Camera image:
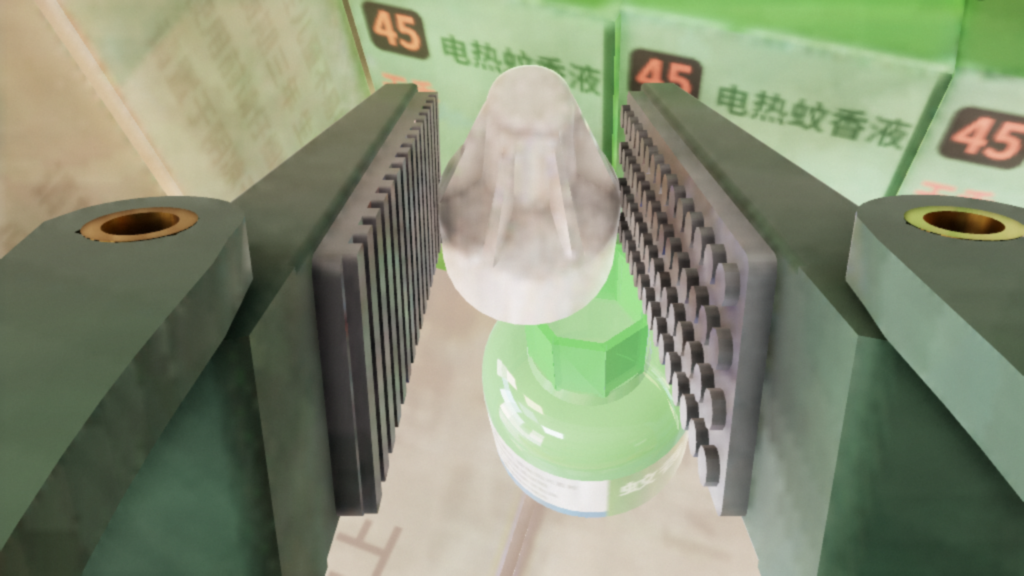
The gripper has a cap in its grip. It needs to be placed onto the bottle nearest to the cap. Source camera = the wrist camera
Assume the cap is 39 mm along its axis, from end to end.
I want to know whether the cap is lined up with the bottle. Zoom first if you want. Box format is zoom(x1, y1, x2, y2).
zoom(280, 10, 730, 460)
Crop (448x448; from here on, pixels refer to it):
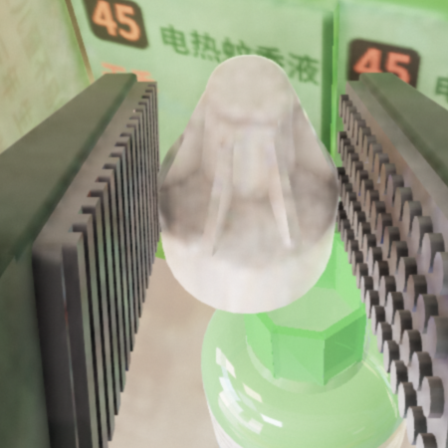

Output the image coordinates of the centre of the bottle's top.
(307, 282)

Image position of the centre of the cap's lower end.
(247, 235)

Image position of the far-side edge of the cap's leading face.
(244, 161)

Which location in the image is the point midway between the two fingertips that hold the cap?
(248, 159)

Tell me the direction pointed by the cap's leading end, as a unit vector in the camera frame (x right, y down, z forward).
[0.01, 0.40, 0.92]

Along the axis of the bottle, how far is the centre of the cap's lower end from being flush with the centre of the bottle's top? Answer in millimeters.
5 mm

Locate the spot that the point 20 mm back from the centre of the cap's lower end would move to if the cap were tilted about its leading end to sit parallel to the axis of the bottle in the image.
(237, 151)

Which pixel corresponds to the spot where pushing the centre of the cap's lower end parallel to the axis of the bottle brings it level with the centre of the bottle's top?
(249, 253)

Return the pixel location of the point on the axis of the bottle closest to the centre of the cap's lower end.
(307, 264)

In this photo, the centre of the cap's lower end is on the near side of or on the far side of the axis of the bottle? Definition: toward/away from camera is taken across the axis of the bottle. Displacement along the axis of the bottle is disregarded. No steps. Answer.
far side

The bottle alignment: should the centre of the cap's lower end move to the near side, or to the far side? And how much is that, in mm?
6 mm to the near side

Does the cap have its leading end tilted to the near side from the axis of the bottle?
no

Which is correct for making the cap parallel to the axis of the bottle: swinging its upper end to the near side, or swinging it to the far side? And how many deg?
9° to the far side

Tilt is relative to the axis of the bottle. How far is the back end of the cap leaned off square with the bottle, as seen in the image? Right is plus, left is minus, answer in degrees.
4°

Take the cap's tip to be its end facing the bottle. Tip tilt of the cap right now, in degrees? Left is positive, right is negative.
+4°
